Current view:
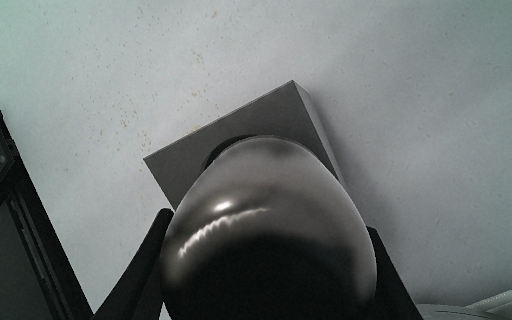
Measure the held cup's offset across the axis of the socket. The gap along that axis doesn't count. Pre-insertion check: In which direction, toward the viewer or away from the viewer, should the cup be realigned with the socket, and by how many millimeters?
Away from the viewer, 8.2 mm
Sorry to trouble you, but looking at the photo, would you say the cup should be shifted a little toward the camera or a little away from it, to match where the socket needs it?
away
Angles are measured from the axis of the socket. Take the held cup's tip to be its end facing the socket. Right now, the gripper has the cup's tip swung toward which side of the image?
Left
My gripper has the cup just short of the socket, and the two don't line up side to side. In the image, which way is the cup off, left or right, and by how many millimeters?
Right, 8.0 mm
